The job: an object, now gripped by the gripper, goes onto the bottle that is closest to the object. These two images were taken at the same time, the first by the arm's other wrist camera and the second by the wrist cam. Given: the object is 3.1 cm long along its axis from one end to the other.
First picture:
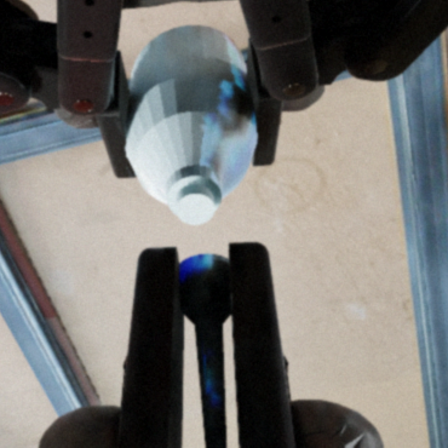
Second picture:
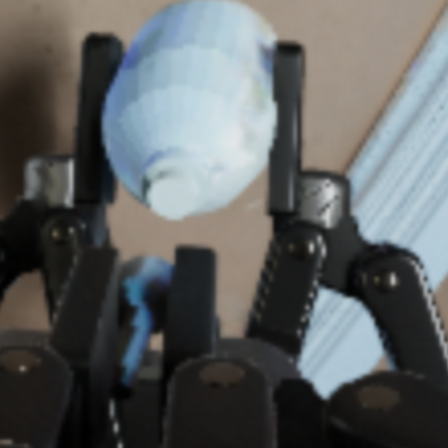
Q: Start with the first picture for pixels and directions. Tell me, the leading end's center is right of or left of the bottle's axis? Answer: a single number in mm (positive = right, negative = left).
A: 1.0
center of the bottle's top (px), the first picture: (195, 209)
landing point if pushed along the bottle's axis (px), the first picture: (198, 195)
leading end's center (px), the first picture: (205, 277)
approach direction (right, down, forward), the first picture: [0.01, -0.44, 0.90]
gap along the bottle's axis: 25.7 mm
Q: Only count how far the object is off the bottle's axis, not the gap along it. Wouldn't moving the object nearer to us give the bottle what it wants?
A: No
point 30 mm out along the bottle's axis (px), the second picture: (150, 286)
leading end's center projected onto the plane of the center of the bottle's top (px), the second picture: (166, 215)
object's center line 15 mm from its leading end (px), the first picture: (210, 351)
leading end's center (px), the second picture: (147, 290)
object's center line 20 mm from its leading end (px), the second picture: (131, 349)
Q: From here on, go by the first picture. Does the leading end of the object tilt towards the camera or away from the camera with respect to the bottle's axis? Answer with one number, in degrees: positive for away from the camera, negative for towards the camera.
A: -8
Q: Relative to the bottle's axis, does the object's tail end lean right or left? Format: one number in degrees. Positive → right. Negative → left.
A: -1
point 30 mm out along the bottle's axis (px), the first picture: (202, 310)
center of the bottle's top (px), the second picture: (172, 198)
